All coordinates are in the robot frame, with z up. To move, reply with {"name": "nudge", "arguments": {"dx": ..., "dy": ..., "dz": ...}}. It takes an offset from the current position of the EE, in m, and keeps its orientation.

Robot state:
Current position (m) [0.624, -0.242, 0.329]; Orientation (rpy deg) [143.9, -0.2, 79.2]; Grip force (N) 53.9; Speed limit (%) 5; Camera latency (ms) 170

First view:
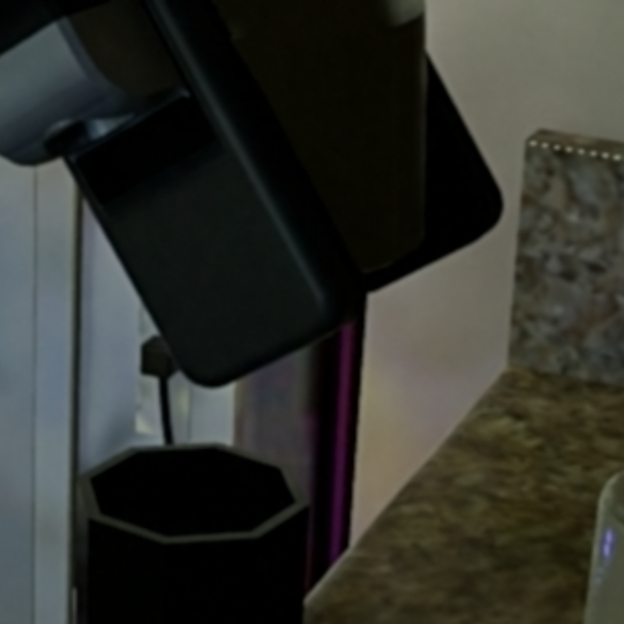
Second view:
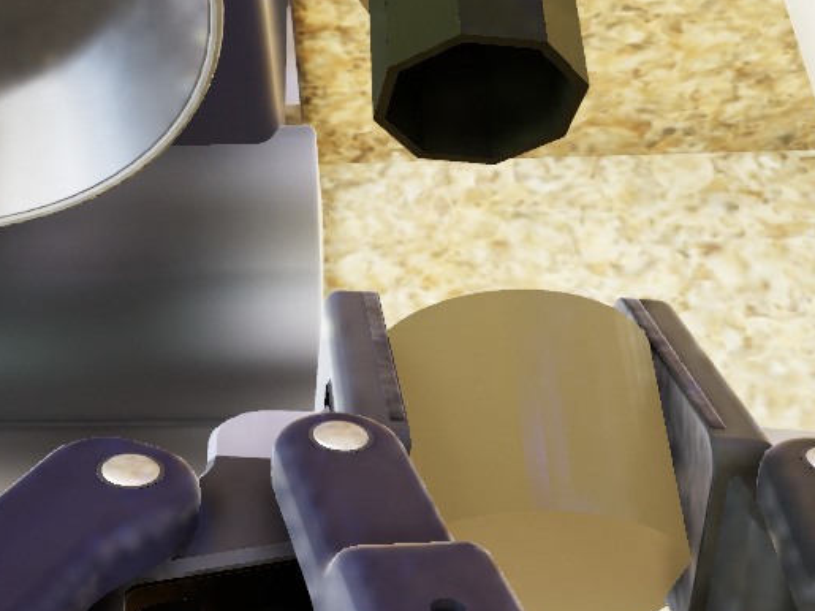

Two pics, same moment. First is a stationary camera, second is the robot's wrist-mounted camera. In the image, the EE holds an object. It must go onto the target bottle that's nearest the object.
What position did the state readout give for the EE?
[0.624, -0.242, 0.329]
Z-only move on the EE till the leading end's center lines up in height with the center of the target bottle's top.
{"name": "nudge", "arguments": {"dx": 0.000, "dy": 0.000, "dz": -0.032}}
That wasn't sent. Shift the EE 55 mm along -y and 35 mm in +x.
{"name": "nudge", "arguments": {"dx": 0.035, "dy": -0.055, "dz": 0.000}}
